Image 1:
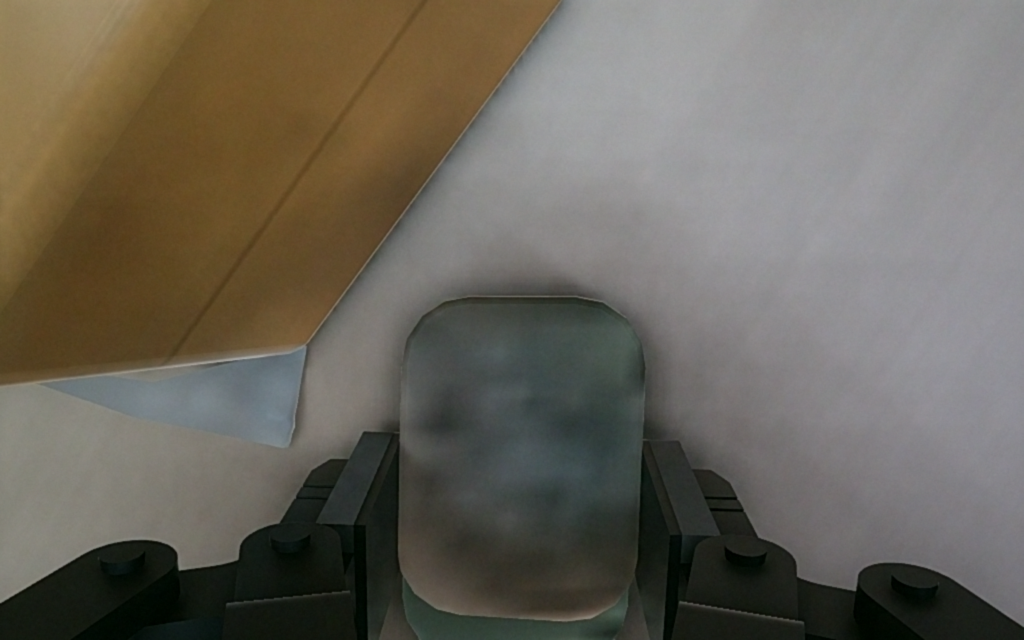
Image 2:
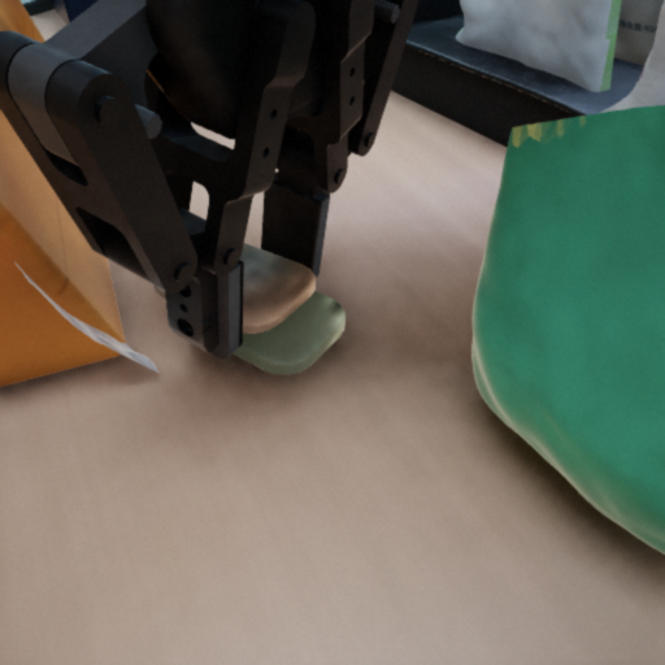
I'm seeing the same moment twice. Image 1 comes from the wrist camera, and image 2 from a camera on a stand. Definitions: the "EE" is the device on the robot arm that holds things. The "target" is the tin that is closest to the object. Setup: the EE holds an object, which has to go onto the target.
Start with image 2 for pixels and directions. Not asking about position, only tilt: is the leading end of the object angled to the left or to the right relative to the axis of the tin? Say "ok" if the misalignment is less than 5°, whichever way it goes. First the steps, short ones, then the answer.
Leading end at (233, 285)
10 mm back along its center line: (230, 261)
If it were straight, that would be at (232, 262)
The difference has a component of 1.6 px to the left
At about 2.99 px/mm, that's 1.6 / 2.99 = 0.5 mm
Its rear end leans asin(0.5 / 10) = 3° that way, so its leading end points to the right
=> ok
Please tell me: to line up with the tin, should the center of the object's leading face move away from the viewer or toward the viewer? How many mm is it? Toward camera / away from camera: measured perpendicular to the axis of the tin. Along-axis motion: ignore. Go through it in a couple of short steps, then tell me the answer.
Image 2: leading end at (233, 285), tin at (263, 308)
Image 1: leading end at (519, 456), tin at (516, 520)
Let g be the gap along the axis, d the offset away from image 2's camera, and s the offset to the right in image 2
s ≈ -9.8 mm
In image 2 it looks 8.2 mm out along the axis: 0.77 g + 0.64 d + 0.02 s = 8.2
In image 1 it looks -10.3 mm out along the axis: 0.37 g - 0.58 d + 0.72 s = -10.3
Solving: g = 4.1 mm, d = 8.2 mm
=> Toward, 8.2 mm
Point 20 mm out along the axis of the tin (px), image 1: (515, 571)
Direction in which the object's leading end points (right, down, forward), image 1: [0.02, -0.11, 0.99]
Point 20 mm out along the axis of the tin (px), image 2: (262, 261)
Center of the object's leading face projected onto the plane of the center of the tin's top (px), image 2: (234, 294)
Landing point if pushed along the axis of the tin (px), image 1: (519, 448)
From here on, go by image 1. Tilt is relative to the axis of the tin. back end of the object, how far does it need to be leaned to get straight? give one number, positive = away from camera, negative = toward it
+3°
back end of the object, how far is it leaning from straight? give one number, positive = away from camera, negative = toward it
-3°
